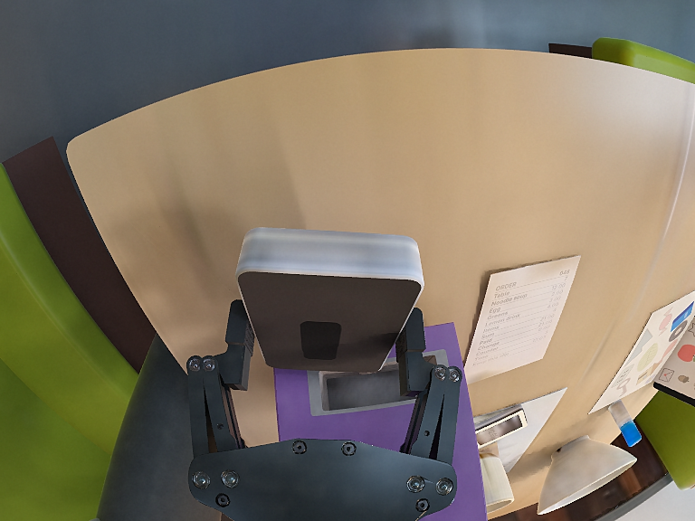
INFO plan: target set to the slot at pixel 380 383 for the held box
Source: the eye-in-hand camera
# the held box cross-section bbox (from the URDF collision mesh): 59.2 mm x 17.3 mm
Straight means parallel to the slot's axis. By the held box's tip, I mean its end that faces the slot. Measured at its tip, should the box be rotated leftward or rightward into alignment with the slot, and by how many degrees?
Rightward, 8°
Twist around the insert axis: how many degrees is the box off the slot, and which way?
7°, clockwise
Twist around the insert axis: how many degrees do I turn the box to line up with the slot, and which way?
7°, counterclockwise
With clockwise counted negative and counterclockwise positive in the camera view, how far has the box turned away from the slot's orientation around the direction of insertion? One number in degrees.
-7°
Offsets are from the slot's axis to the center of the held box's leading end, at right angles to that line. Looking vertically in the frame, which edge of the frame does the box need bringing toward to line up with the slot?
The bottom edge
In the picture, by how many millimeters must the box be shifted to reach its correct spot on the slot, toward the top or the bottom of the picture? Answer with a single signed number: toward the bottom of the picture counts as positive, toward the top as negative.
+14 mm
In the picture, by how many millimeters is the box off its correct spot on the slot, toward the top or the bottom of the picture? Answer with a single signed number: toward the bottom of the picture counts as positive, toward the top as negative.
-14 mm
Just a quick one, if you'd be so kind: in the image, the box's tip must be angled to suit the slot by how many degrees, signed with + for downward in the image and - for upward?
-10°
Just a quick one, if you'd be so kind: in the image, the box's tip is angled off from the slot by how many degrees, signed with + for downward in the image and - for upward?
+10°
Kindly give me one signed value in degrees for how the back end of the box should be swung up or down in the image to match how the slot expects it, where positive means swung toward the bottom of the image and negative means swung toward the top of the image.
+10°
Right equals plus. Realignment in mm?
30 mm
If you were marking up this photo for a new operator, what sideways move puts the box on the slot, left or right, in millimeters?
Right, 30 mm
